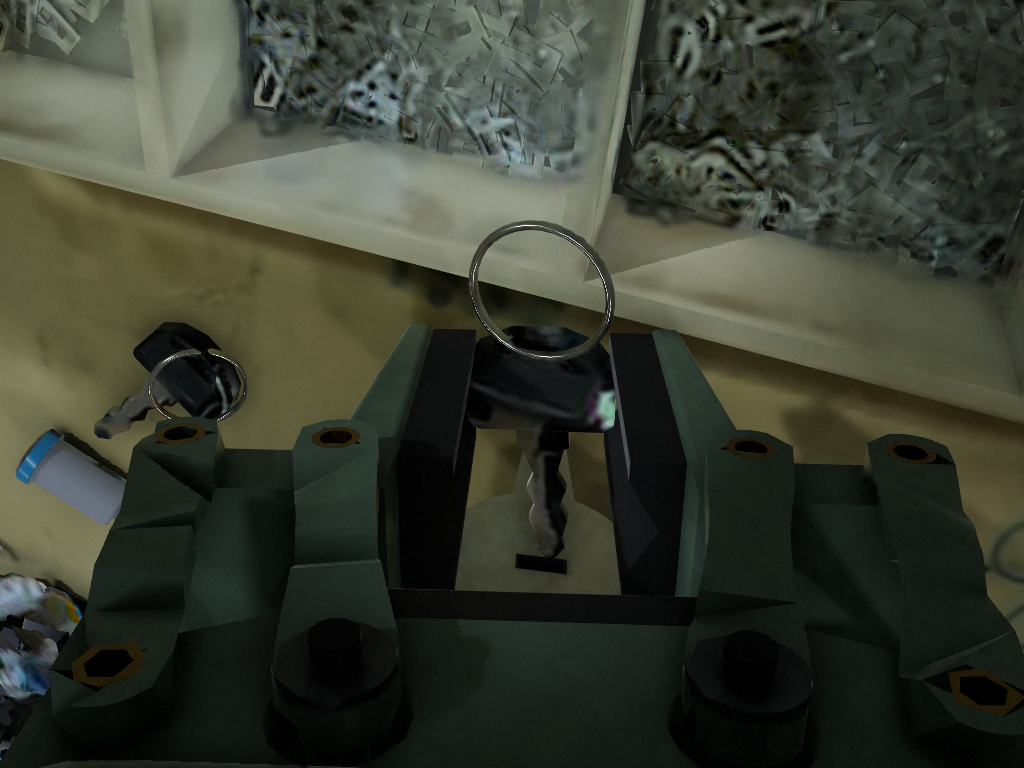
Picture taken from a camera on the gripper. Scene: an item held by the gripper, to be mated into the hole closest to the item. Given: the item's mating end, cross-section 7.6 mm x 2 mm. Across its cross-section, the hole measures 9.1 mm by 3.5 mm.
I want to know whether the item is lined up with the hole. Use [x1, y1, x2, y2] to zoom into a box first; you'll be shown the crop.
[440, 430, 610, 600]
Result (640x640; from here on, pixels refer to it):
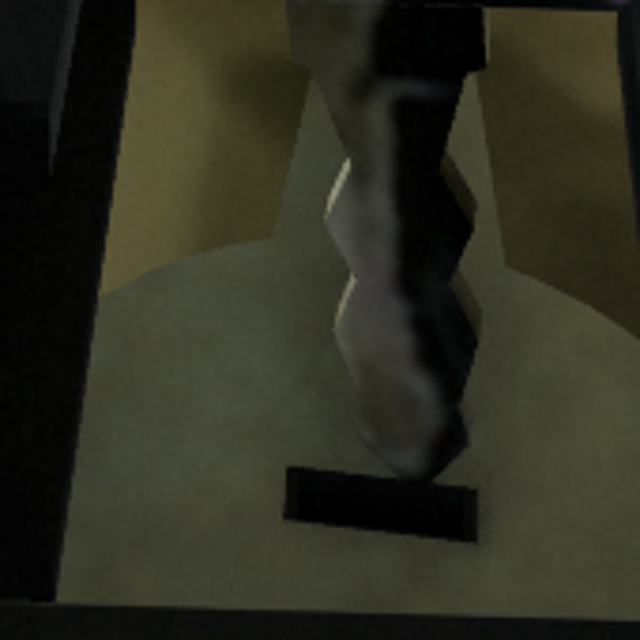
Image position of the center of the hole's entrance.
(381,504)
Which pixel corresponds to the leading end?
(417,466)
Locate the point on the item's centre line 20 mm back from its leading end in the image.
(400,198)
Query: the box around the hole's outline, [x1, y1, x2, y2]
[296, 470, 464, 538]
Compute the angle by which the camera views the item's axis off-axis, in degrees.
42
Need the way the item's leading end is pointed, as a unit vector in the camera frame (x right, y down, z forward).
[0.07, 0.78, 0.62]
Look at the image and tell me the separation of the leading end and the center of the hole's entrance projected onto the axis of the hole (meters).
0.003
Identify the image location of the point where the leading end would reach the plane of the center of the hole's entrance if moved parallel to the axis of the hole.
(409,506)
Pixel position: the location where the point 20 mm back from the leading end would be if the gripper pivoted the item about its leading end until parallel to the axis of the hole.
(474,193)
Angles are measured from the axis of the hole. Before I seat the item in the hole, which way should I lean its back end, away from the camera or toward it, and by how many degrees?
Away from the camera, by 3 degrees.
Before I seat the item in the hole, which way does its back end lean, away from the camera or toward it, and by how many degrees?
Toward the camera, by 3 degrees.
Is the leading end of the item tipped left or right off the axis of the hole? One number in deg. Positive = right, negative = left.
11
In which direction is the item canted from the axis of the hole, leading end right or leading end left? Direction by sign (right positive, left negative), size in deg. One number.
11
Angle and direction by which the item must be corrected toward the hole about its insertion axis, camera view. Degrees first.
5° counterclockwise
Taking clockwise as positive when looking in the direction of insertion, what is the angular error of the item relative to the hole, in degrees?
5°
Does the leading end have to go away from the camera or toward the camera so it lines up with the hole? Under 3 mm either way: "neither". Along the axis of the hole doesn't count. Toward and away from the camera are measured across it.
neither
